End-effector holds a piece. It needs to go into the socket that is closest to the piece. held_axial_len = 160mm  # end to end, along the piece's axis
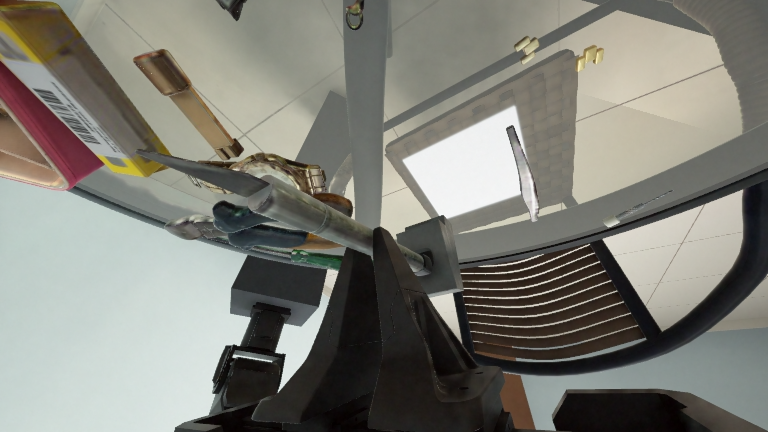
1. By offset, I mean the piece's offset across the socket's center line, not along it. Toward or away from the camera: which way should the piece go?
Away from the camera
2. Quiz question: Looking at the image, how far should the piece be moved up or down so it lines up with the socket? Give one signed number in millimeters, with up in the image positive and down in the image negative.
+4.8 mm
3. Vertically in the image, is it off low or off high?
Low
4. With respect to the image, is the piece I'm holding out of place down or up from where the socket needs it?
down
